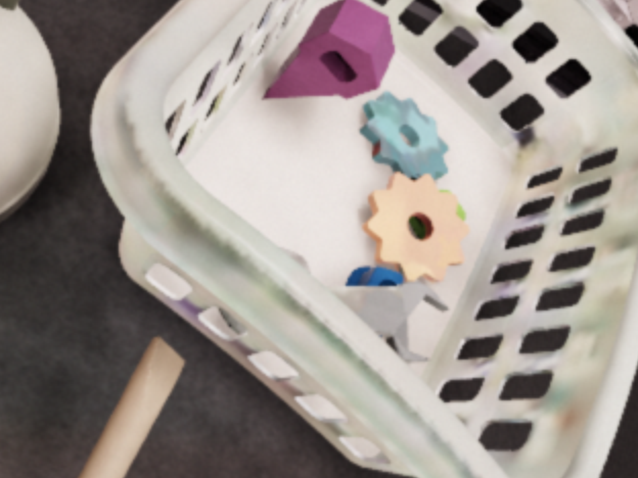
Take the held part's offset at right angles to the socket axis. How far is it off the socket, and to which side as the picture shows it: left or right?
4.1 mm to the left
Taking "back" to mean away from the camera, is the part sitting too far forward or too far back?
too far forward
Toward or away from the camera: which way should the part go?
Away from the camera
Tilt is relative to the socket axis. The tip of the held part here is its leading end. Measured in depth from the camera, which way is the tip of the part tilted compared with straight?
Away from the camera
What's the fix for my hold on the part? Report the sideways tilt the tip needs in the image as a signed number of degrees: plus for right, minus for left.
2°
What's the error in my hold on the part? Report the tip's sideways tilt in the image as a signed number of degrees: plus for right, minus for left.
-2°
